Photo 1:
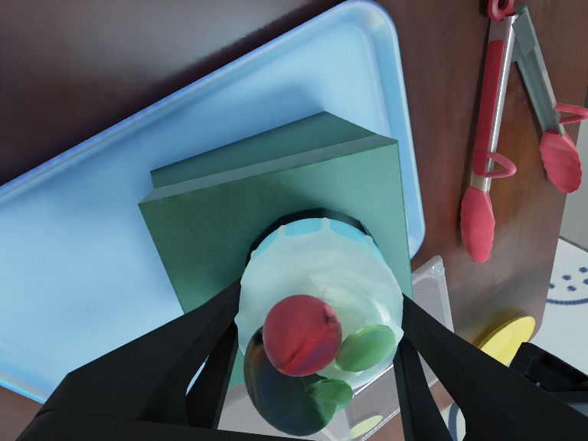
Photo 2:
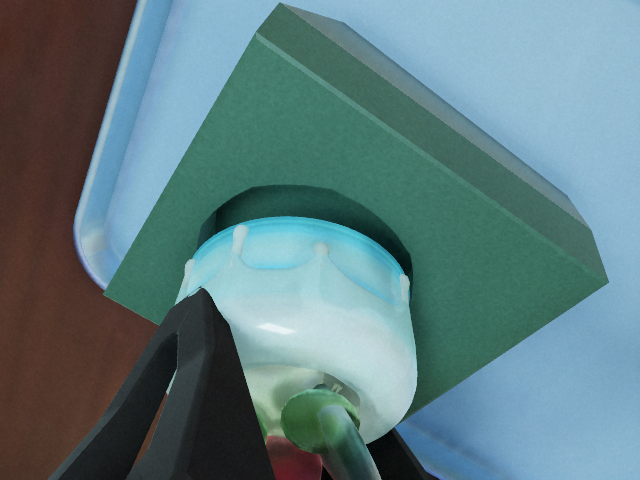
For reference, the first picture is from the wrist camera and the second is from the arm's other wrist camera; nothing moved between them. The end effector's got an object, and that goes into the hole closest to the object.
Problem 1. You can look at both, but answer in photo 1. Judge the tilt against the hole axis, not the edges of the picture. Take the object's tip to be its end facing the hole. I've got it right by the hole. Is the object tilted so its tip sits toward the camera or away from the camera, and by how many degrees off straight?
Tip away from the camera, 4.2°
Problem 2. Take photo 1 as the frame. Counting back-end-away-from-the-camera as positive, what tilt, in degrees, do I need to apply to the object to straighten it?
4.2 degrees
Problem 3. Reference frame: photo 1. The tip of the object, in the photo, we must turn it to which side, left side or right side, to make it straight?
left
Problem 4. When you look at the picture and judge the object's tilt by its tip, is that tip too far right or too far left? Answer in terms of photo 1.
The tip is too far right.
